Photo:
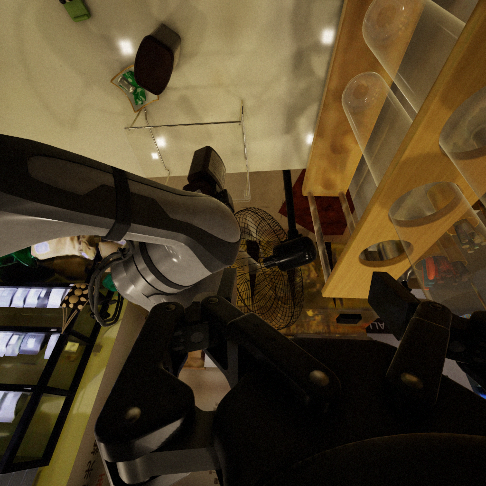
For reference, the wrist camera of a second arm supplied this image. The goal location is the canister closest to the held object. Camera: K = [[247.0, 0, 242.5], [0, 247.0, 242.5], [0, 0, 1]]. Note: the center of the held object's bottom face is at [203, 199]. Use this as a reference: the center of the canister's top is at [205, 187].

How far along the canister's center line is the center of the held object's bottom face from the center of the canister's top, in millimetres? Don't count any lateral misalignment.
Unclear at this size: roughly 8 to 70 mm. A closer look would help.
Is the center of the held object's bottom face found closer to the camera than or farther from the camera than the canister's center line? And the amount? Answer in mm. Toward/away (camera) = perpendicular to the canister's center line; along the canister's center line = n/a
Unclear from this view: somewhere between 10.0 mm closer and 4.0 mm farther. A closer look or another angle would help.
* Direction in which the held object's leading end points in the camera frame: [-0.05, -0.63, 0.77]
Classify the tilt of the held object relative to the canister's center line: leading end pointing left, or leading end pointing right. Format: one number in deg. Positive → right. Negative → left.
-1
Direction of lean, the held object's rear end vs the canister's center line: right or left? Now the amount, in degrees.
1 degree right
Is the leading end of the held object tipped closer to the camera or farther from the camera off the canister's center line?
Farther
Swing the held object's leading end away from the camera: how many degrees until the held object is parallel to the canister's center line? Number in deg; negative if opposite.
-15
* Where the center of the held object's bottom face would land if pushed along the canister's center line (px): [205, 187]
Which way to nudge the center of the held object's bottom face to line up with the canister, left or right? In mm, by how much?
Unclear from this view: probably between 8.0 mm left and 3.0 mm right. A closer look or another angle would help.
